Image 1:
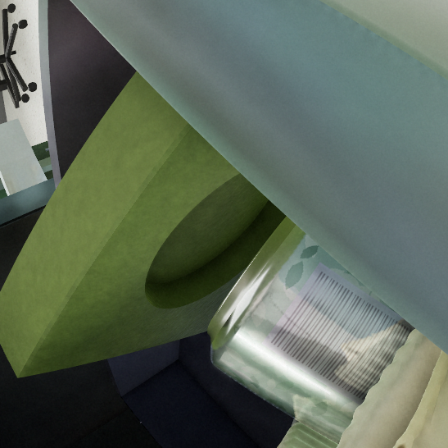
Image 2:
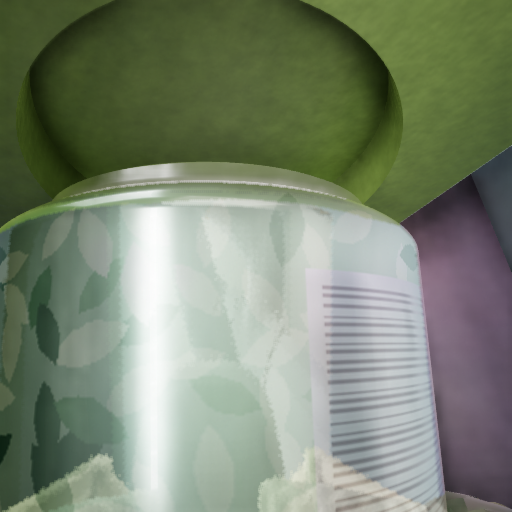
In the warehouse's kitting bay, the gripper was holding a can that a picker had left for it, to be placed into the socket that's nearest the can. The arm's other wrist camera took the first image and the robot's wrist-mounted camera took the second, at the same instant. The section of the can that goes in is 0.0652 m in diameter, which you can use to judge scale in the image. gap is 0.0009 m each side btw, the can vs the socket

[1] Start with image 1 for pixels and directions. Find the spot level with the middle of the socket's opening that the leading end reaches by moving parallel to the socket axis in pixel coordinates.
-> (229, 242)

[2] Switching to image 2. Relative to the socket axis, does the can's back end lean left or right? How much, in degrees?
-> 1° left

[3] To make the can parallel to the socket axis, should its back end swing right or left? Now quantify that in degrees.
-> 1° right

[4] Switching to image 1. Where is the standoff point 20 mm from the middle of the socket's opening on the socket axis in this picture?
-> (272, 283)

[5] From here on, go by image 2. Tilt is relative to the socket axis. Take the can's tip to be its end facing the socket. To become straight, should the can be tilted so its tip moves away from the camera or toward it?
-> It should be tilted so its tip moves away from the camera.

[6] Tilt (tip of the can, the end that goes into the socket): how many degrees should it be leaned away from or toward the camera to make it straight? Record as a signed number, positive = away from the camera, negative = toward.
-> 16°

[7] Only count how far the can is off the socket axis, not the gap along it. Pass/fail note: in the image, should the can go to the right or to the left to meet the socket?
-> To the right

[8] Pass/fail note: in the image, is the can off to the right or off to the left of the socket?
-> Off to the left

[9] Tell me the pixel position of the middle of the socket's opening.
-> (218, 169)

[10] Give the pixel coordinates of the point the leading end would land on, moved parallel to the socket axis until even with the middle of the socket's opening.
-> (211, 169)

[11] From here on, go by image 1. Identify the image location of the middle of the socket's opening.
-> (231, 239)

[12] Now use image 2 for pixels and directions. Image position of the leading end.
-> (212, 223)

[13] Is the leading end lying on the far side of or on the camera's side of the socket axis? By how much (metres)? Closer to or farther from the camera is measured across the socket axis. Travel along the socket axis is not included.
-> 0.0001 m to the camera's side

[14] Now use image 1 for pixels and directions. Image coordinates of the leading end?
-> (253, 267)
